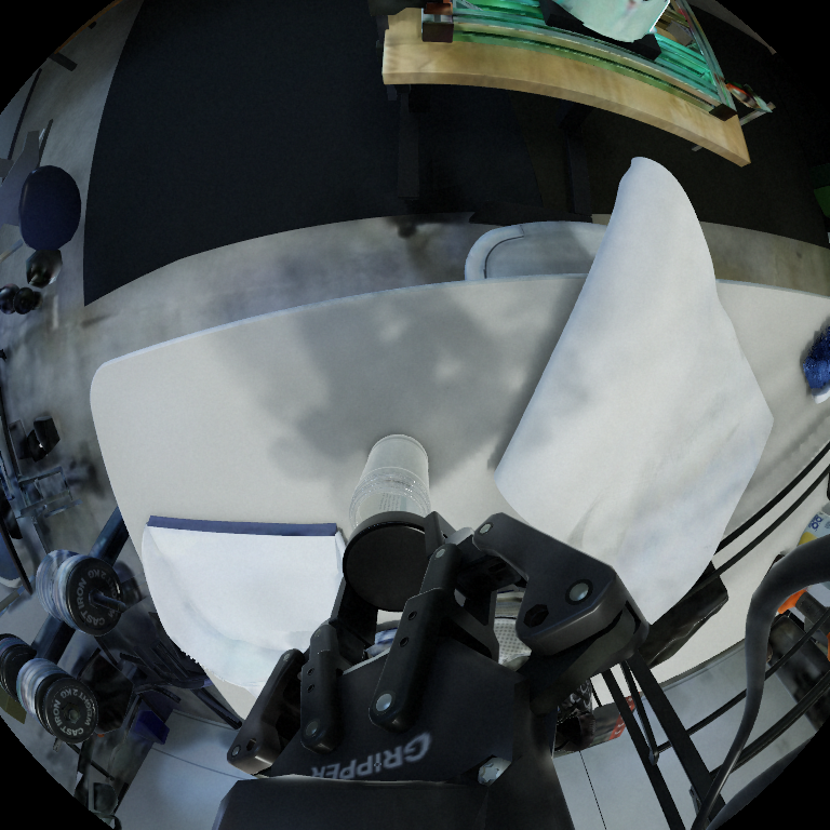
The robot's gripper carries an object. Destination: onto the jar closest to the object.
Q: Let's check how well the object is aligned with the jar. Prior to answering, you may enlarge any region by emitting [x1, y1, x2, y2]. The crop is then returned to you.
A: [340, 480, 500, 640]
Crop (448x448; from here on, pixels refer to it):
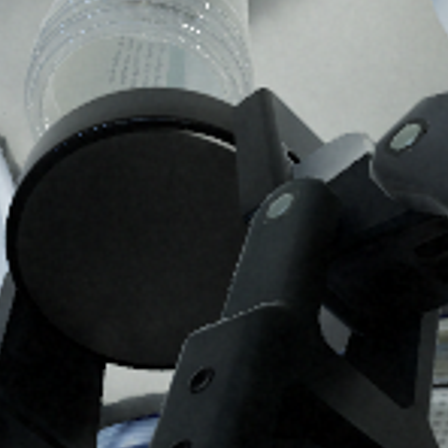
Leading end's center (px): (159,217)
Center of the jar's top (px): (134,121)
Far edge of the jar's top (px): (123,210)
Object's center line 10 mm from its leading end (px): (157,246)
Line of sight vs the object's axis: 30°
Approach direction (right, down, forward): [0.01, -0.21, 0.98]
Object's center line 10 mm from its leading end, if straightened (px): (155,251)
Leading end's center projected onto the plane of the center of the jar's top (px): (166,137)
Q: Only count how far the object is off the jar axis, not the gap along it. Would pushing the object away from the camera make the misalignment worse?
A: Yes
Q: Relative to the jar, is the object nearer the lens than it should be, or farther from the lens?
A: Farther
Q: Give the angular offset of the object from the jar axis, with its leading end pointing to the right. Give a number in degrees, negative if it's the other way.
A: -1
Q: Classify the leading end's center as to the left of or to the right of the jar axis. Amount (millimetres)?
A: Right, 7 mm
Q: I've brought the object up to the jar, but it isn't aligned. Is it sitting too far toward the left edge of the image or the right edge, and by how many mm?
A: The right edge, 7 mm
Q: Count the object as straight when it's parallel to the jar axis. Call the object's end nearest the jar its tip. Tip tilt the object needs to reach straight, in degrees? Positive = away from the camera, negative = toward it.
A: -6°
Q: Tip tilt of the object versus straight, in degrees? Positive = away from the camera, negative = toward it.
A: +6°
